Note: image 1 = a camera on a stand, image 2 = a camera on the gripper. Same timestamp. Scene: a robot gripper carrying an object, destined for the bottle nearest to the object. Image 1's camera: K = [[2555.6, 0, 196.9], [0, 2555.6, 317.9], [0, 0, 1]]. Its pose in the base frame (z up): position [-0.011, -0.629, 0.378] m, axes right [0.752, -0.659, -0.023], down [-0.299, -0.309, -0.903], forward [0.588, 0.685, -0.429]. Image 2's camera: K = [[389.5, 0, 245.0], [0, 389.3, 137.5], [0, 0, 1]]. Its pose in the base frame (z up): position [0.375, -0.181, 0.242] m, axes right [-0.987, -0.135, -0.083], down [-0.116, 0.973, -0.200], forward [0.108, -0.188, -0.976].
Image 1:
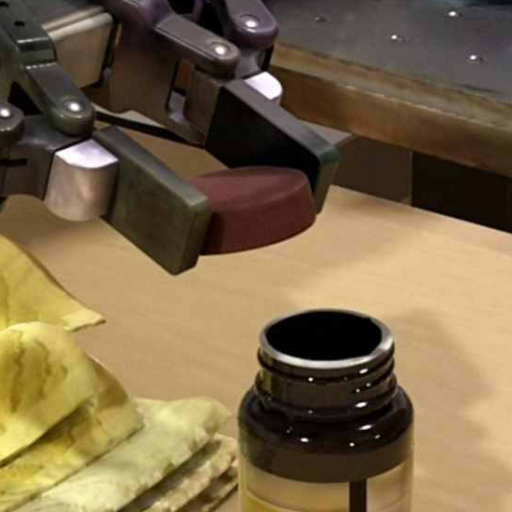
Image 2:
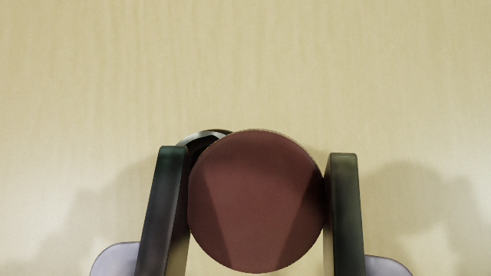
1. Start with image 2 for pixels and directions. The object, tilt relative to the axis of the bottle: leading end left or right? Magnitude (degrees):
0°
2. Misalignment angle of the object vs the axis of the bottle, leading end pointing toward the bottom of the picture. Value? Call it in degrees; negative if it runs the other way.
-11
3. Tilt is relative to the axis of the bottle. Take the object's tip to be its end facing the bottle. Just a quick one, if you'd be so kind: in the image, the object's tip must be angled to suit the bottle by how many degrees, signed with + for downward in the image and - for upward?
+11°
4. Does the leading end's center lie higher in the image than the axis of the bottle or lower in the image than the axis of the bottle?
lower
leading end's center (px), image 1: x=235, y=229
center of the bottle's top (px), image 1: x=325, y=335
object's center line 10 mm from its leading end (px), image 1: x=228, y=191
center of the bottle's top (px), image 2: x=205, y=173
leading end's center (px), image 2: x=256, y=196
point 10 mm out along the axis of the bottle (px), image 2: x=200, y=170
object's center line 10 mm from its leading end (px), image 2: x=254, y=201
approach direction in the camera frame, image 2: [0.08, 0.20, 0.98]
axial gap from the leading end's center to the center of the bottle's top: 35 mm
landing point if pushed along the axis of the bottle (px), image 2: x=261, y=201
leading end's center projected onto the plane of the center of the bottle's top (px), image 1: x=237, y=353
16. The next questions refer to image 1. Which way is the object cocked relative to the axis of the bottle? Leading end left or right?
right
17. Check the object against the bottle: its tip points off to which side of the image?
Right
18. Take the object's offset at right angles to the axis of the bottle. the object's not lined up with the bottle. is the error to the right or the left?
to the left
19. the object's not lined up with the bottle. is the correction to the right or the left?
to the right
